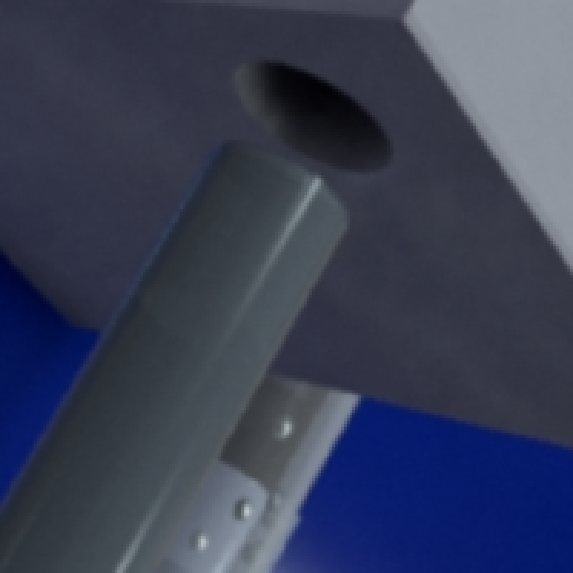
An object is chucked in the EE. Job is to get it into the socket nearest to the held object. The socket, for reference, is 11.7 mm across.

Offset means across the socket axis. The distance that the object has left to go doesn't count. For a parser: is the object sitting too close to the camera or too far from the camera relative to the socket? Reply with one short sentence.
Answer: It is too close to the camera.
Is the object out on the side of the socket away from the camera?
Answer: No
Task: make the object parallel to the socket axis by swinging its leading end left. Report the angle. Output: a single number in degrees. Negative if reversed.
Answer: -1
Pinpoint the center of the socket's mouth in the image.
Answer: (311, 117)
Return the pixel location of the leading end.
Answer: (279, 187)
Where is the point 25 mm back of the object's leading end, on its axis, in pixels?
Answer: (89, 518)
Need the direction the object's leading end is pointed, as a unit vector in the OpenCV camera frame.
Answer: [0.49, -0.83, 0.28]
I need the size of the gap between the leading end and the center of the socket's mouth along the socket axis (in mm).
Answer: 6.0 mm
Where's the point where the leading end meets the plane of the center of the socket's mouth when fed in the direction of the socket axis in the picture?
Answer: (323, 113)
